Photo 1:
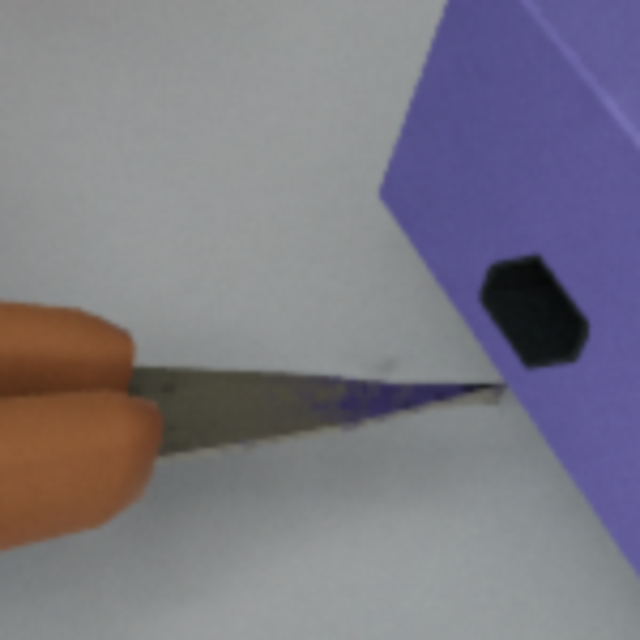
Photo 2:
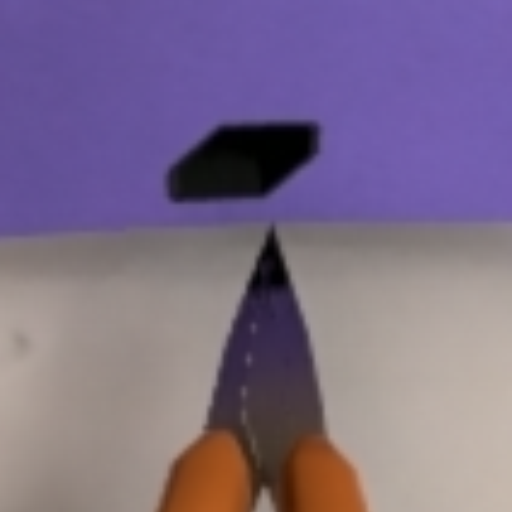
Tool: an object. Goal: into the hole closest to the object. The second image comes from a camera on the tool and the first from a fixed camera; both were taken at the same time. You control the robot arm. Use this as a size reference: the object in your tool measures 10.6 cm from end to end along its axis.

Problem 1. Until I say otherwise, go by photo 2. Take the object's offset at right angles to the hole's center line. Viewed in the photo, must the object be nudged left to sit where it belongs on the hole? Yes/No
Yes
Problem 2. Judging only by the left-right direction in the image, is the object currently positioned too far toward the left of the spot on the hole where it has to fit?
No
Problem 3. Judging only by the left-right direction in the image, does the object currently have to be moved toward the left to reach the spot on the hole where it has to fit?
Yes
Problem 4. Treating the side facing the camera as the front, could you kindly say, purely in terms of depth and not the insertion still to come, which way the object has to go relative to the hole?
Toward the front
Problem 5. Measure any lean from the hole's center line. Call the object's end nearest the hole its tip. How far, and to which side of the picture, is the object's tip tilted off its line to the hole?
6° to the right
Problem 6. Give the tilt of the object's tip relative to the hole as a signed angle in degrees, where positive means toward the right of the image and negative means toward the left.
+6°
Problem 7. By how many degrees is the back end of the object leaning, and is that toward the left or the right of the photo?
6°, toward the left.
